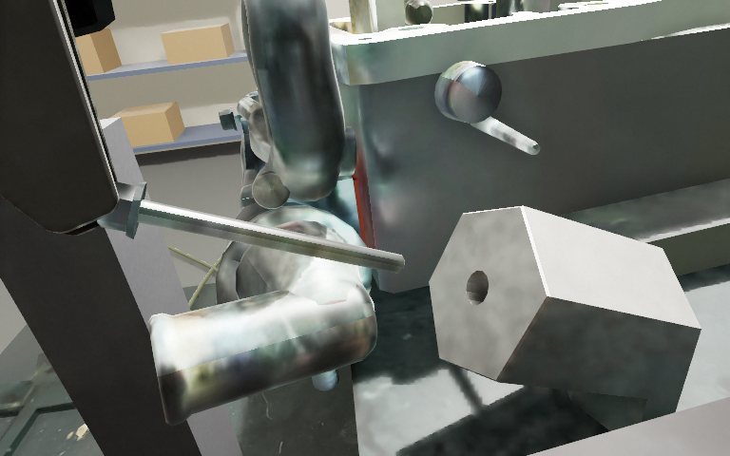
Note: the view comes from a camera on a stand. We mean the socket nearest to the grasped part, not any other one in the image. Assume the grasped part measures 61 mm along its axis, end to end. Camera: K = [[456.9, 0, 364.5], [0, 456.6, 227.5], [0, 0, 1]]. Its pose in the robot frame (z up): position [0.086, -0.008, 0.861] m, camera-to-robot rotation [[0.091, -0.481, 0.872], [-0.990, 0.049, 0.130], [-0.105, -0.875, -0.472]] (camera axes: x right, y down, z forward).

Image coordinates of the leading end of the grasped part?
(401, 264)

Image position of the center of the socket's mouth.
(477, 287)

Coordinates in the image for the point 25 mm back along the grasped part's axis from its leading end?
(295, 242)

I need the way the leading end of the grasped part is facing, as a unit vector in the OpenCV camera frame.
[0.90, 0.21, 0.38]

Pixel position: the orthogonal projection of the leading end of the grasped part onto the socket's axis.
(400, 271)

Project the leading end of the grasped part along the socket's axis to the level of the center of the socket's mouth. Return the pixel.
(477, 280)

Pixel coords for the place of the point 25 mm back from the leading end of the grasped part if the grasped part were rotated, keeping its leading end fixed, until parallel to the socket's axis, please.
(295, 242)

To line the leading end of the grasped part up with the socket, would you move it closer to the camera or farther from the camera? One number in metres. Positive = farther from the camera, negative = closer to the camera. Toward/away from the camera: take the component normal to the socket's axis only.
-0.0003

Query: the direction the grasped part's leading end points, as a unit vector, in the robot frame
[0.31, -0.83, -0.46]

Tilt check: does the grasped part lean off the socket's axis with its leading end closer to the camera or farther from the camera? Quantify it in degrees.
0 degrees

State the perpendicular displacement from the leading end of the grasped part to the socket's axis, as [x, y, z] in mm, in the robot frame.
[-1.1, 0.3, -1.2]
